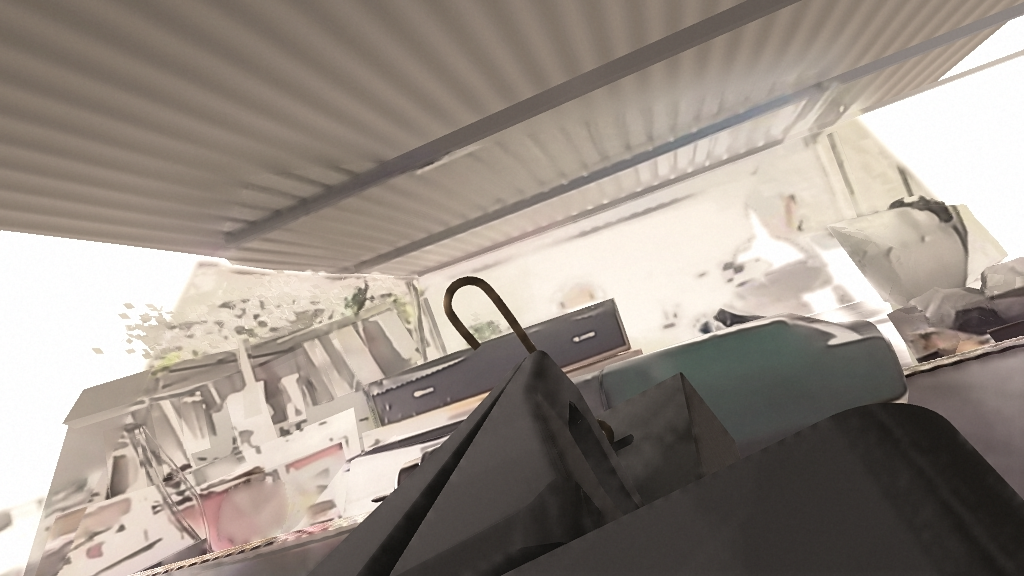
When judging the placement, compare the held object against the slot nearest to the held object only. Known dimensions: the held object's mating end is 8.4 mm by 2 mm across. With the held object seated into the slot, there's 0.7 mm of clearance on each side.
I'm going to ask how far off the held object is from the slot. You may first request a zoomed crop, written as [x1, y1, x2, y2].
[540, 410, 640, 510]
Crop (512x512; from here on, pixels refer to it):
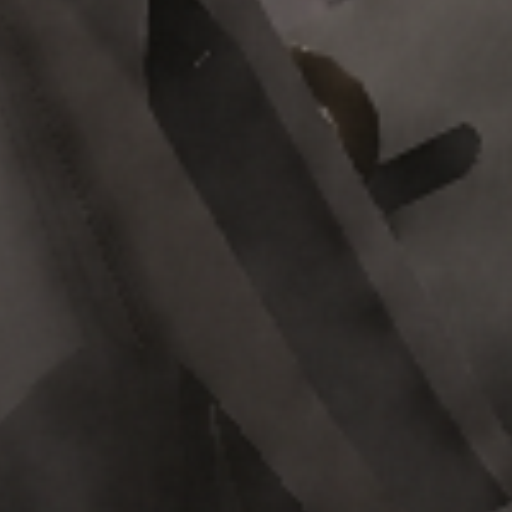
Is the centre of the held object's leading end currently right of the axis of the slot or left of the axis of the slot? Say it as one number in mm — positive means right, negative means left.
-2.1
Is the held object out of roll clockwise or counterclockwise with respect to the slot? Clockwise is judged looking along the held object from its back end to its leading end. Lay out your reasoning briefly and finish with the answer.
Across its leading end, its midline runs from (283, 255) to (401, 171)
Matched to the slot, that would run from (283, 245) to (402, 182)
So it's rolled about 17° counterclockwise
Answer: Counterclockwise
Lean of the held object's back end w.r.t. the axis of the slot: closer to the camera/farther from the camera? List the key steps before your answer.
If it were straight, the held object would be seen about 57° from end-on
It's seen about 67° from end-on
Its back end leans 67 - 57 = 10° farther from the camera, so its leading end points closer to the camera
Answer: Farther
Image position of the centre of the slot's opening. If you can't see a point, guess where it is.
(384, 187)
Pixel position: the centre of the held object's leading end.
(342, 213)
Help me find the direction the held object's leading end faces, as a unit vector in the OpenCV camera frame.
[0.61, 0.79, 0.08]
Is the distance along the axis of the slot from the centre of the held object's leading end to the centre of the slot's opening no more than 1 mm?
Yes
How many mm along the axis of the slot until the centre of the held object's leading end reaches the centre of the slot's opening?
0.4 mm
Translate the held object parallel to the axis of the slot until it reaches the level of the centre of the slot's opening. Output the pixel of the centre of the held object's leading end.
(347, 220)
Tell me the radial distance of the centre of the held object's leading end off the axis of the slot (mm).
2.1
